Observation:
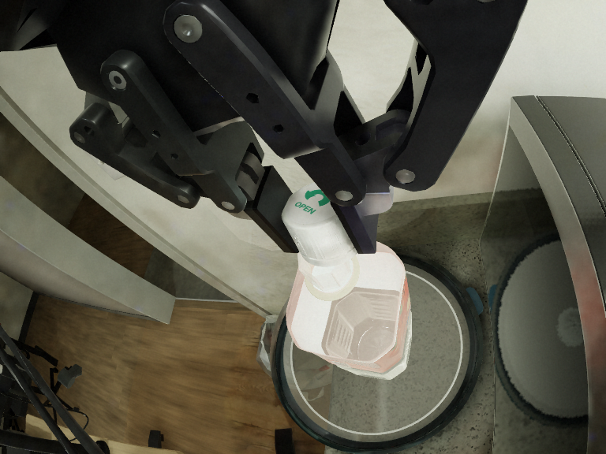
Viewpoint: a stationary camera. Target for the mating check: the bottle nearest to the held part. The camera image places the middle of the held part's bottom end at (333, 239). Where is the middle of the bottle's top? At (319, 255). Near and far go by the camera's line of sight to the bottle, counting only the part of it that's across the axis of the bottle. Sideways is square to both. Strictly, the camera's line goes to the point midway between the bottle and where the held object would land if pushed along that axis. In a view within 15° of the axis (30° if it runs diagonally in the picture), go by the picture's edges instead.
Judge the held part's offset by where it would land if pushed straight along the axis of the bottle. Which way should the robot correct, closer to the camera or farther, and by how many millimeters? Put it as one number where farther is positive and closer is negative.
+5.8 mm

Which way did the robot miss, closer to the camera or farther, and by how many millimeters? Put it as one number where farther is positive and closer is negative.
-5.8 mm

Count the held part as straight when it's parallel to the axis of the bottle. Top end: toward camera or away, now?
away

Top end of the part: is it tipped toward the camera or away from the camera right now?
away
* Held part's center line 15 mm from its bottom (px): (323, 215)
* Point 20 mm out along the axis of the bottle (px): (306, 235)
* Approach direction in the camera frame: [0.34, 0.53, 0.78]
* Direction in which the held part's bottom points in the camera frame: [0.34, 0.70, 0.63]
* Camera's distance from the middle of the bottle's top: 14.6 cm
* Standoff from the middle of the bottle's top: 15.0 mm
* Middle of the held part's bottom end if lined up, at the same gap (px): (310, 241)
